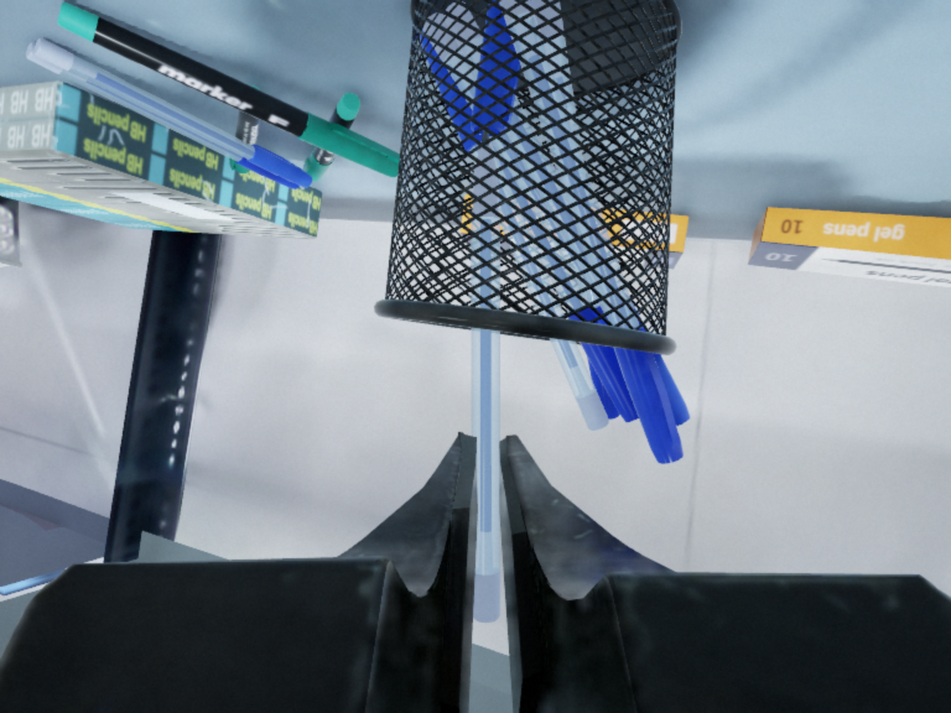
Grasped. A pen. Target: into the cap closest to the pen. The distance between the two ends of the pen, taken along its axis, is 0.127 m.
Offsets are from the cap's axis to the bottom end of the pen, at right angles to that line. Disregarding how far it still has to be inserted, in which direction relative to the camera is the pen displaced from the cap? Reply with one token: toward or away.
toward
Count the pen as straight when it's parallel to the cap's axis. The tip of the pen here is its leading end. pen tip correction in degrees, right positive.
8
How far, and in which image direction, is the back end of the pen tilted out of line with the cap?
8° to the right
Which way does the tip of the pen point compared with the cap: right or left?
Left
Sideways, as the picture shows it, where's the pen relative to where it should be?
Too far left
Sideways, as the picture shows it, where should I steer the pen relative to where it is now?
Further right
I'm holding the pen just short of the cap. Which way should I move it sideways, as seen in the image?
Right.
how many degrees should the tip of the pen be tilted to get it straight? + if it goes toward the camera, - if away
+4°
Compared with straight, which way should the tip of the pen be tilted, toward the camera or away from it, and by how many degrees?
Toward the camera, 4°
